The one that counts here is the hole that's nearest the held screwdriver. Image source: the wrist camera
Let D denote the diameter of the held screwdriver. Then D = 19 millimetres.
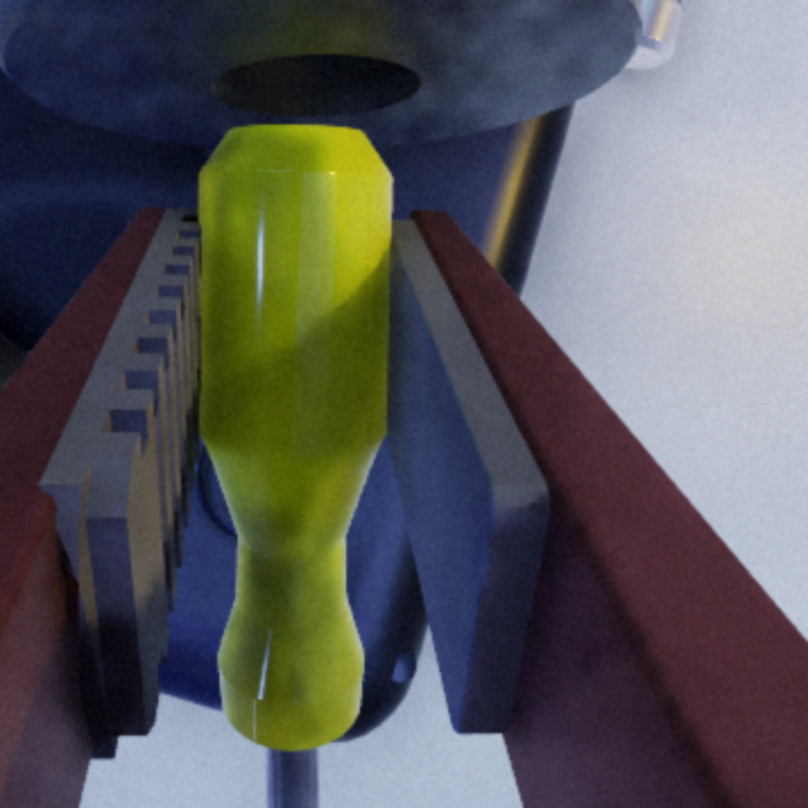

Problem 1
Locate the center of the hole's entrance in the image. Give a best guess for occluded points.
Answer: (316, 89)

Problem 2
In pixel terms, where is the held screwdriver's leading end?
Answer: (295, 130)

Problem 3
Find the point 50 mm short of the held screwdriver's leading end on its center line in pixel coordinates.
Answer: (293, 626)

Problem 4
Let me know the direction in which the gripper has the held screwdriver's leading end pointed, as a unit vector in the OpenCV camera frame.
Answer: [0.01, -1.00, -0.05]

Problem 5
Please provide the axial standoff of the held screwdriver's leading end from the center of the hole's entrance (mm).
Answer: 5 mm

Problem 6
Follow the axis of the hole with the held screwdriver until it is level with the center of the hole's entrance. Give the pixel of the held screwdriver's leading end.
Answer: (294, 84)

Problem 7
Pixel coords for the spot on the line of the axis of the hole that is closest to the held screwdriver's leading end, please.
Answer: (316, 134)

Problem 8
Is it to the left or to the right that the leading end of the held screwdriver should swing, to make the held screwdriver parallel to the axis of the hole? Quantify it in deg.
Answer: left, 1°

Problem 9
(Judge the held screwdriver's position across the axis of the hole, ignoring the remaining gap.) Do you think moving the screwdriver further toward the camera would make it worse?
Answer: Yes

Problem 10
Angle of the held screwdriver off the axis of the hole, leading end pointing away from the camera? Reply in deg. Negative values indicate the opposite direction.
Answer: -7

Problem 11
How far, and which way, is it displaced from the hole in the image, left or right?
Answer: 2 mm left

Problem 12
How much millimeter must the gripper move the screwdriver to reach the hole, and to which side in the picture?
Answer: 2 mm to the right
